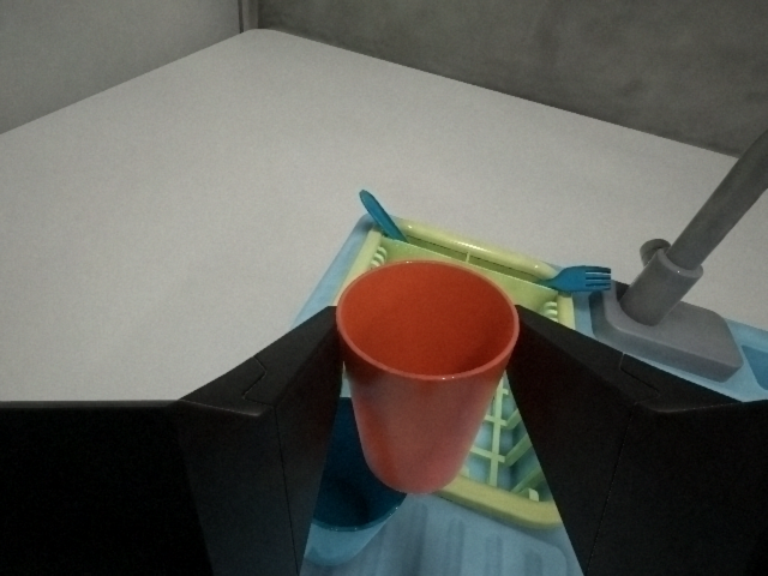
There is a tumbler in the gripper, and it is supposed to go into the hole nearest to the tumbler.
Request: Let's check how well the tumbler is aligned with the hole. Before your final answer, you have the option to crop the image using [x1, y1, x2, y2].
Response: [200, 150, 620, 570]
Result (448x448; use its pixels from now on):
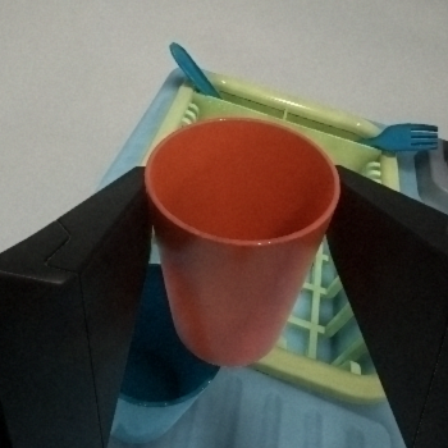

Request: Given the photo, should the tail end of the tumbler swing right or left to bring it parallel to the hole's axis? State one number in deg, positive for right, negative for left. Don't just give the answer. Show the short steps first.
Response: Lower end at (227, 314)
50 mm back along its center line: (240, 181)
If it were straight, that would be at (280, 201)
The difference has a component of 44.4 px left
At about 4.79 px/mm, that's 44.4 / 4.79 = 9.3 mm
Its tail end leans asin(9.3 / 50) = 11° that way, so its lower end points right
Answer: 11

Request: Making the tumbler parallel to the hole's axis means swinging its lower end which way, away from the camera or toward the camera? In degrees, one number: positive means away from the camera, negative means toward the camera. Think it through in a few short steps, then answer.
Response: If it were straight, the tumbler would be seen about 30° from end-on
It's seen about 33° from end-on
Its tail end leans 33 - 30 = 3° away from the camera, so its lower end points toward the camera
Answer: 3

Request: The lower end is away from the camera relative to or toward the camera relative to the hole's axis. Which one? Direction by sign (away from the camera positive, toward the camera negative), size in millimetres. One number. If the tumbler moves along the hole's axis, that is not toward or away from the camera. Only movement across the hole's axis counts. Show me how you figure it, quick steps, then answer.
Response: Lower end at (227, 314), hole at (156, 327)
Gap along the axis ≈ 5.4 mm
Pushed straight in, it lands at (223, 323)
Its miss has a component of 29.1 px away from the camera
Scale that way ≈ 3.34 px/mm
Offset = 29.1 / 3.34 = 8.7 mm
Answer: 8.7

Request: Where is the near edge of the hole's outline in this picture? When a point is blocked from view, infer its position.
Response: (127, 395)

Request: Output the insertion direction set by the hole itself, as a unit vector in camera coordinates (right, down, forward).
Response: [-0.17, 0.71, 0.68]

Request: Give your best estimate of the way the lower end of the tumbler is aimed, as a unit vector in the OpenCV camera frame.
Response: [-0.01, 0.79, 0.61]
